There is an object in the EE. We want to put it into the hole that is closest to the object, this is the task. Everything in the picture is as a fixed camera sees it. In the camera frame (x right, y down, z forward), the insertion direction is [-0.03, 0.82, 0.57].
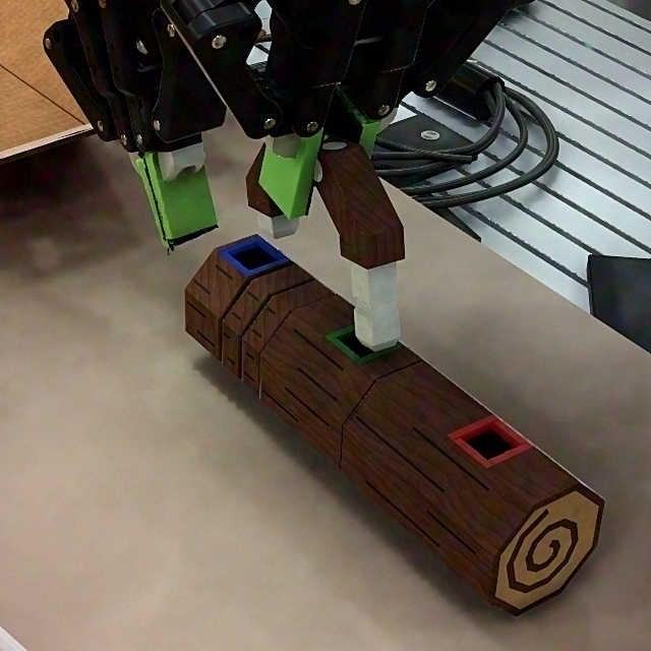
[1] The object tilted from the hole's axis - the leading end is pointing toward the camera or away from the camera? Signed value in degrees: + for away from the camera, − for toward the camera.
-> -11
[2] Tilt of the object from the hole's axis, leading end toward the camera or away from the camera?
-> toward
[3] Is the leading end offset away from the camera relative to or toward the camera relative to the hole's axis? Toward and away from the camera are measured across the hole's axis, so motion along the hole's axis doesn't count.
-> toward
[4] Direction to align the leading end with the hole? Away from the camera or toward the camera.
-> away
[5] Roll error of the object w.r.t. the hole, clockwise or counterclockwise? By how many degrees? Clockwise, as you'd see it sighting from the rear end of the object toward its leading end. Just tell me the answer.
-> clockwise, 6°
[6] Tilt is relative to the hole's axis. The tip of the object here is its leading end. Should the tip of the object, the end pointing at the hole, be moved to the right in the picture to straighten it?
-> No
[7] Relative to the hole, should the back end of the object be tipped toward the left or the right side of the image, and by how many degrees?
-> Toward the right side, 7 degrees
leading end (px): (378,345)
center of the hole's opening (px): (364,340)
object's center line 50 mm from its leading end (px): (370,214)
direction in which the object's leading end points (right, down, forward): [0.07, 0.92, 0.40]
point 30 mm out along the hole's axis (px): (368,272)
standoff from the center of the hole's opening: 4 mm
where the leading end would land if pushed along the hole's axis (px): (378,353)
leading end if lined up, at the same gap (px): (365,332)
